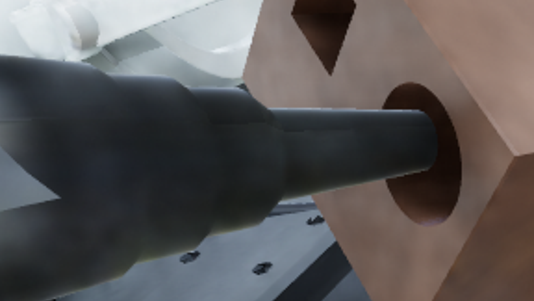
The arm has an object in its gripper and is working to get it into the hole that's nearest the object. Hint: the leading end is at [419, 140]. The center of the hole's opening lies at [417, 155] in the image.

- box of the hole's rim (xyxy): [377, 82, 461, 226]
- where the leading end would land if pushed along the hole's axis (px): [434, 138]
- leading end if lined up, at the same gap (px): [403, 157]
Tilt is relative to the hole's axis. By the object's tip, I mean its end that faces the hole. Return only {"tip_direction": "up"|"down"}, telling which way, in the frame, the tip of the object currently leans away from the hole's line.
{"tip_direction": "down"}
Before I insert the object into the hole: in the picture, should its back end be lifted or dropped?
Dropped
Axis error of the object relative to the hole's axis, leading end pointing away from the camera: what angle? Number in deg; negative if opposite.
1
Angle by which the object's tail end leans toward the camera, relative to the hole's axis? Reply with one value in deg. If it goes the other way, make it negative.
1
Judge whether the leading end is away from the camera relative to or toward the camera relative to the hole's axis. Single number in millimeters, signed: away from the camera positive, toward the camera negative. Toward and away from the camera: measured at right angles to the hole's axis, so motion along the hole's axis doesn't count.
-6.0
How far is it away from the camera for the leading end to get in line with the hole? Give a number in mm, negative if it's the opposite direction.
6.0
